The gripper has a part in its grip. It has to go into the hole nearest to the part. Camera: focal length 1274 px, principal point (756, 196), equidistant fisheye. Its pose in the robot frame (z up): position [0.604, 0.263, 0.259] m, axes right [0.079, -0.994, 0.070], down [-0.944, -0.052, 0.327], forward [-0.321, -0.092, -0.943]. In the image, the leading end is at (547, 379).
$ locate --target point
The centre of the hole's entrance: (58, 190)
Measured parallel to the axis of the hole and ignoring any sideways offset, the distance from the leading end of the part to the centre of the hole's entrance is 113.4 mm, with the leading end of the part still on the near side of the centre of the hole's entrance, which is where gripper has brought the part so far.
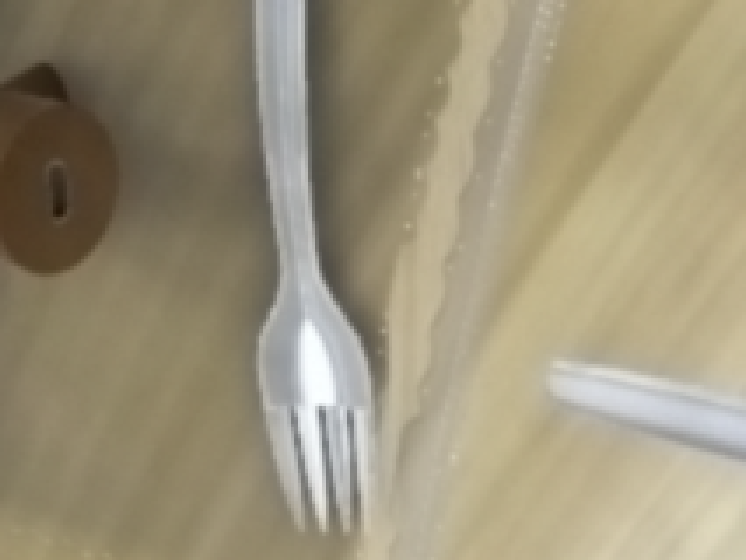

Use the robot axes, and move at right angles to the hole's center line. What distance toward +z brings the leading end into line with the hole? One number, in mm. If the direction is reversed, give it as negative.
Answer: -0.3

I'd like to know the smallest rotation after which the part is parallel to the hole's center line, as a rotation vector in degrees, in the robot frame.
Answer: [-1, 0, -1]

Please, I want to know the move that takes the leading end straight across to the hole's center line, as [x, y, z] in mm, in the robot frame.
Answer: [9.5, -0.1, -0.3]

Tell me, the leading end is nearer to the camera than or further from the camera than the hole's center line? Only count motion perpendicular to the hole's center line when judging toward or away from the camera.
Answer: further

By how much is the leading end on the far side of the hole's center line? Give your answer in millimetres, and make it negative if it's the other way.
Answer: +4.4
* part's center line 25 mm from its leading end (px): (697, 415)
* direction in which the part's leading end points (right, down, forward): [-0.94, -0.16, 0.29]
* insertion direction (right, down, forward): [-0.94, -0.18, 0.30]
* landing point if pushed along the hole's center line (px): (62, 236)
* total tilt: 1°
